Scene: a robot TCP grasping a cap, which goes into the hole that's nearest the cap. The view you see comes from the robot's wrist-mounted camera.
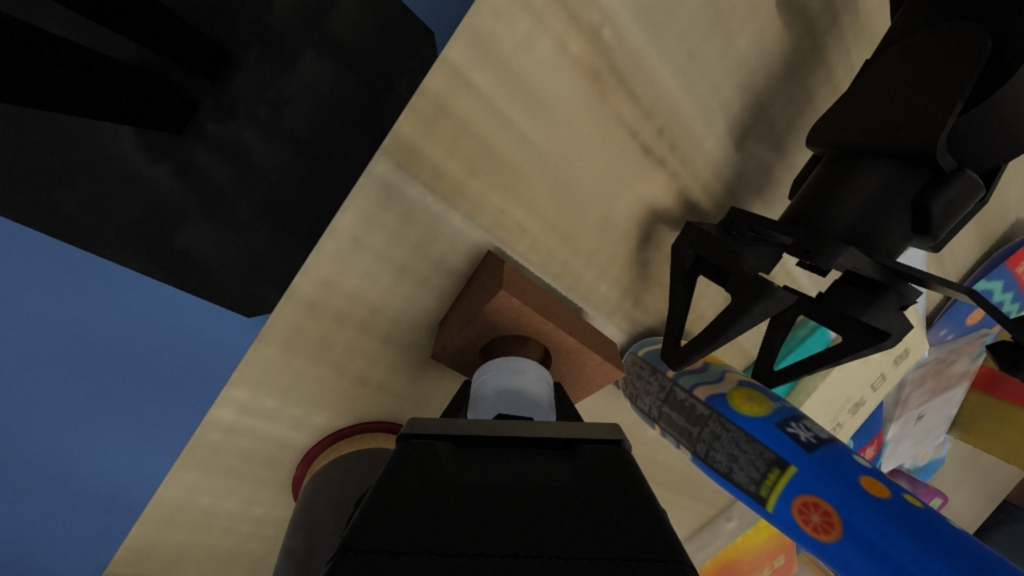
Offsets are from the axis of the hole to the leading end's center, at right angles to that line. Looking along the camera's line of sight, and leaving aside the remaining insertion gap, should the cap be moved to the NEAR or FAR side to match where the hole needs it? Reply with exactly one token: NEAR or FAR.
FAR

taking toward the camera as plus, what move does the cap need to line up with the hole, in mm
-8.1 mm

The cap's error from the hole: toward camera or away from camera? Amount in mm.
Toward camera, 8.1 mm.

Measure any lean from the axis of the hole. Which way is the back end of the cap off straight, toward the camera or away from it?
Toward the camera, by 4°.

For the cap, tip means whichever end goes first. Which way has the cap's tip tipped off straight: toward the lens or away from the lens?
Away from the lens, by 4°.

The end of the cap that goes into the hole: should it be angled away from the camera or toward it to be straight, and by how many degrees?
Toward the camera, 4°
